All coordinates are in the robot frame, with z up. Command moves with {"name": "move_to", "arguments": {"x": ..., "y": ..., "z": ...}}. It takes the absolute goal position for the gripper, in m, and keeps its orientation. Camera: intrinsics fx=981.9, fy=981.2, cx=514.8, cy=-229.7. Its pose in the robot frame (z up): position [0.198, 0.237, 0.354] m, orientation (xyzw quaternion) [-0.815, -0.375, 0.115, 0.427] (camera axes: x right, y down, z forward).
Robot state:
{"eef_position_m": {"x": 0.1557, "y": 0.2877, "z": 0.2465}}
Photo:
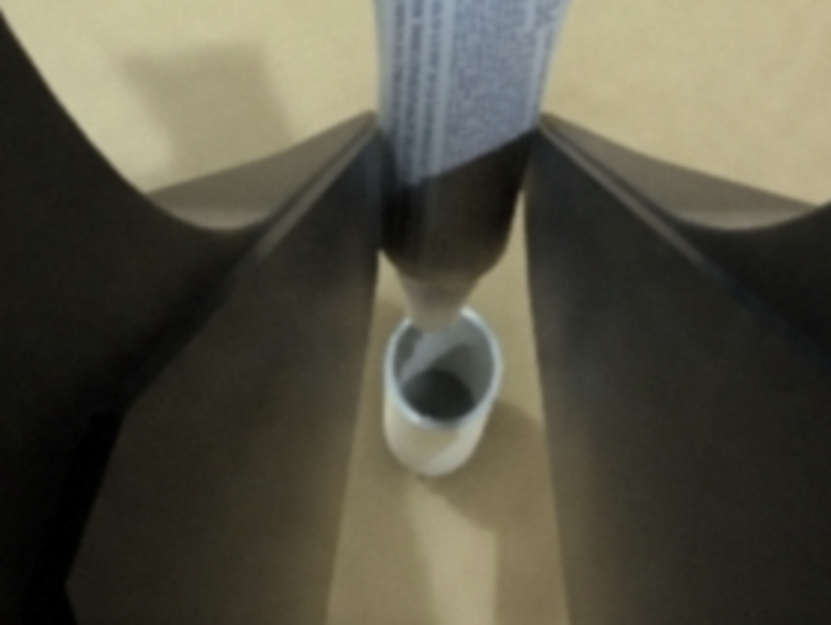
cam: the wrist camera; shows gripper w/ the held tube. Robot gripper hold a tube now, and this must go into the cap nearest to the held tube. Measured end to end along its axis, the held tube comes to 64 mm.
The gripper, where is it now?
{"x": 0.1557, "y": 0.2877, "z": 0.2465}

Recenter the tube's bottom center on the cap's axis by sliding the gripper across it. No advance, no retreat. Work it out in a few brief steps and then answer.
Now at {"x": 0.1557, "y": 0.2877, "z": 0.2465}
Move by {"x": 0.0034, "y": -0.0001, "z": 0.0000}
x: 0.1557 + 0.0034 = 0.1591
y: 0.2877 - 0.0001 = 0.2876
z: 0.2465 + 0.0000 = 0.2465
So: {"name": "move_to", "arguments": {"x": 0.1591, "y": 0.2876, "z": 0.2465}}

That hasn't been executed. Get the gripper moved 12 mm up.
{"name": "move_to", "arguments": {"x": 0.1557, "y": 0.2877, "z": 0.2585}}
